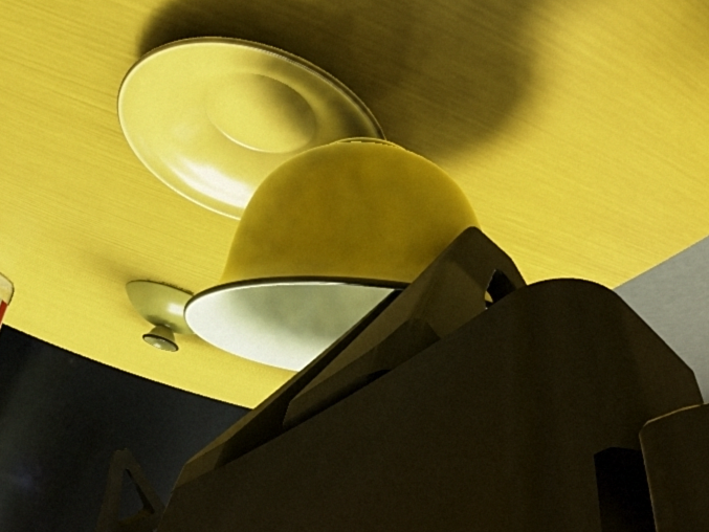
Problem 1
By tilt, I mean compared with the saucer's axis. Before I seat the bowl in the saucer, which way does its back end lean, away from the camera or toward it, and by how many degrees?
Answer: Away from the camera, by 2 degrees.

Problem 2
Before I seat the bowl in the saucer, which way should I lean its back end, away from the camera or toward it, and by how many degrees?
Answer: Toward the camera, by 2 degrees.

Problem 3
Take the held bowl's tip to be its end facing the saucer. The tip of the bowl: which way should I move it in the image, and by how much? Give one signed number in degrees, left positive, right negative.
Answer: -6°

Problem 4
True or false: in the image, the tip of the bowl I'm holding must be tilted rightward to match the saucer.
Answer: True

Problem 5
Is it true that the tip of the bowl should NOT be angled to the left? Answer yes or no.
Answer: yes

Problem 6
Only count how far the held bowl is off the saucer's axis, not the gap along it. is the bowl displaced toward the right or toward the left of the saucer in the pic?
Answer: toward the right

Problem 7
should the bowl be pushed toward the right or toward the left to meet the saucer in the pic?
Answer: toward the left

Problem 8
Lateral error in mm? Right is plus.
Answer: 38.6 mm

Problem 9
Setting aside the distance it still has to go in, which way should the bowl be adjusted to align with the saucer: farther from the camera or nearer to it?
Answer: Farther
